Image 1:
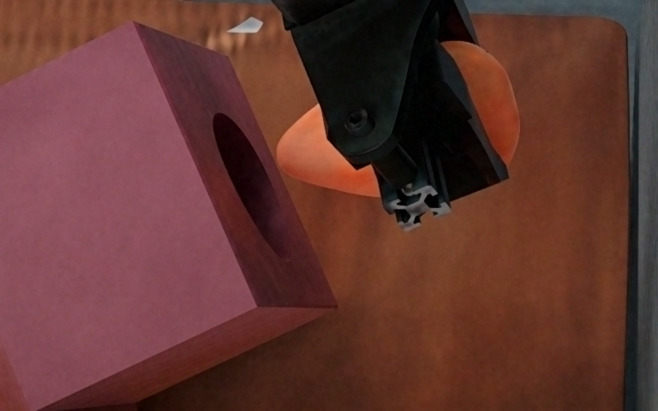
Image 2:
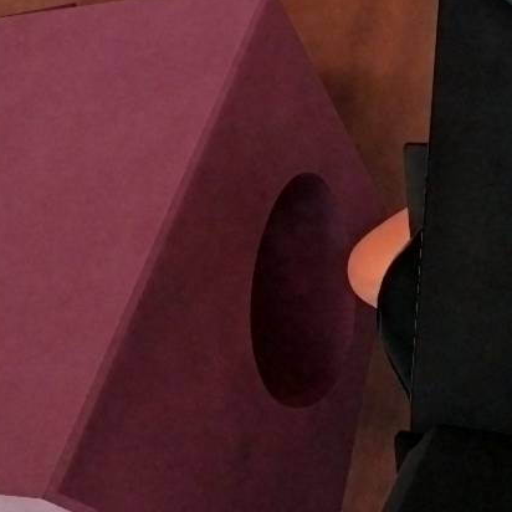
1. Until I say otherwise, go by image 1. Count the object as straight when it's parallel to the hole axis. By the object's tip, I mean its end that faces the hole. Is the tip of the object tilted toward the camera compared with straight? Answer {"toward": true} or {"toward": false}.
{"toward": true}
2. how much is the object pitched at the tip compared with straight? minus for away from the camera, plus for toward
+10°
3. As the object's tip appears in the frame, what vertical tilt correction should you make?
Tip tilted down
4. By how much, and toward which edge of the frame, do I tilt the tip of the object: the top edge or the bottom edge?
12° toward the bottom edge
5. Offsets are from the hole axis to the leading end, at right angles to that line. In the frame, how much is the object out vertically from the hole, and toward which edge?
2.7 mm, toward the top edge
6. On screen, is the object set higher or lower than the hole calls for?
higher
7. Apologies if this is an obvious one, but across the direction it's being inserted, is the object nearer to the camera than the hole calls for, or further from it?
further
